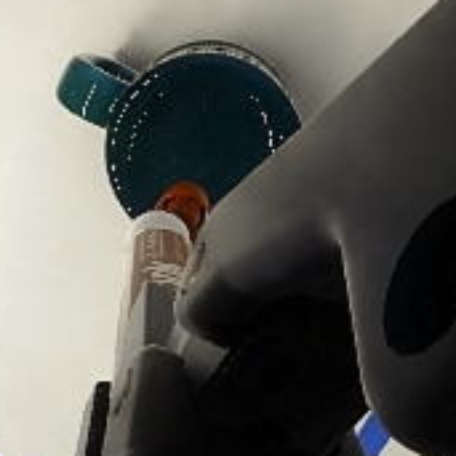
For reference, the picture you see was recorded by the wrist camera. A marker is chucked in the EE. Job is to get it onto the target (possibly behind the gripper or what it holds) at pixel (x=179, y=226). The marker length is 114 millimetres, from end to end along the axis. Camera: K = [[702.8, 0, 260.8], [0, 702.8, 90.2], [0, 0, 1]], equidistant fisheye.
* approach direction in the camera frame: [-0.05, -0.08, 1.00]
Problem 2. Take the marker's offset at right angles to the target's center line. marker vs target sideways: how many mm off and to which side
4.9 mm, left
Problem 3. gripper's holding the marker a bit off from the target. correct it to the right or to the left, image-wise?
to the right
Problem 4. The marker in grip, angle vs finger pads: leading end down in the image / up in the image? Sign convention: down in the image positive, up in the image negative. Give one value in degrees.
0
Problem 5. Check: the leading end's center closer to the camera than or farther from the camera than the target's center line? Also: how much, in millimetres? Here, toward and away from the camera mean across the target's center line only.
farther, 3.1 mm
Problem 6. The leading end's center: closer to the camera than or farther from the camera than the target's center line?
farther
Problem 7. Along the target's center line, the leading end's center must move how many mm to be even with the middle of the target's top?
Can't tell exactly at this size: about 4 to 26 mm. A closer look would help.
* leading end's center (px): (157, 241)
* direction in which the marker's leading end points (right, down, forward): [-0.15, -0.07, 0.99]
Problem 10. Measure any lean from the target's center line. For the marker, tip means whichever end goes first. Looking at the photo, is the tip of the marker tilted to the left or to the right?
To the left.
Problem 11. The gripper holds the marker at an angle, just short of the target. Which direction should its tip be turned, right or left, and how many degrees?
Right, 6 degrees
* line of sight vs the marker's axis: 16°
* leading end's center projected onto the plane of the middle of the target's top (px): (161, 231)
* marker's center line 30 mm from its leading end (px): (158, 276)
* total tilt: 6°
